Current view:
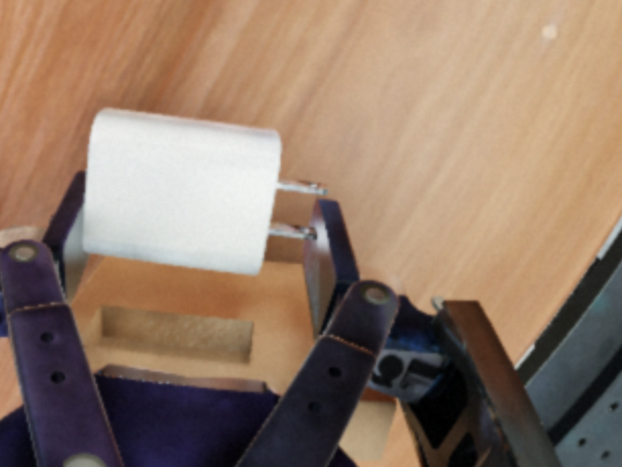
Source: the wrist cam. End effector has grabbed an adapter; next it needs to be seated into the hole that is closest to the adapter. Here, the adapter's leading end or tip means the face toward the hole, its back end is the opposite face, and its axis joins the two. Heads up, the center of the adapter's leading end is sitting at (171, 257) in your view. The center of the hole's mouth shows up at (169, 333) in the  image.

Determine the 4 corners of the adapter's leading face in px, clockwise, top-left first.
(94, 235), (252, 257), (256, 280), (82, 256)
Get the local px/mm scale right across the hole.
3.4
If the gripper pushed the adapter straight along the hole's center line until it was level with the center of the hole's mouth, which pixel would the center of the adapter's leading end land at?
(169, 329)
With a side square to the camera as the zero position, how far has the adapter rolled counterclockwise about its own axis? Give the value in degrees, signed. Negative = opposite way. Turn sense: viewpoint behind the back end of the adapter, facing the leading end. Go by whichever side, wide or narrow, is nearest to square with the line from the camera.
-1
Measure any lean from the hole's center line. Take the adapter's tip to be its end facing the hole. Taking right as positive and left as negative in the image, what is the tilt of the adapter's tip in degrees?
-5°
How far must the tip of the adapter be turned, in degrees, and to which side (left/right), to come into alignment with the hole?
5 degrees, right
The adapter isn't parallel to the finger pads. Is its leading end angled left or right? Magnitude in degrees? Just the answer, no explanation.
1° left
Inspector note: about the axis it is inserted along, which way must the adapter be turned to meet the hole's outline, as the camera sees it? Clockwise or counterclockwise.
clockwise
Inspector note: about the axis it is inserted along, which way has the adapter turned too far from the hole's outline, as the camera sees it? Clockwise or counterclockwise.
counterclockwise
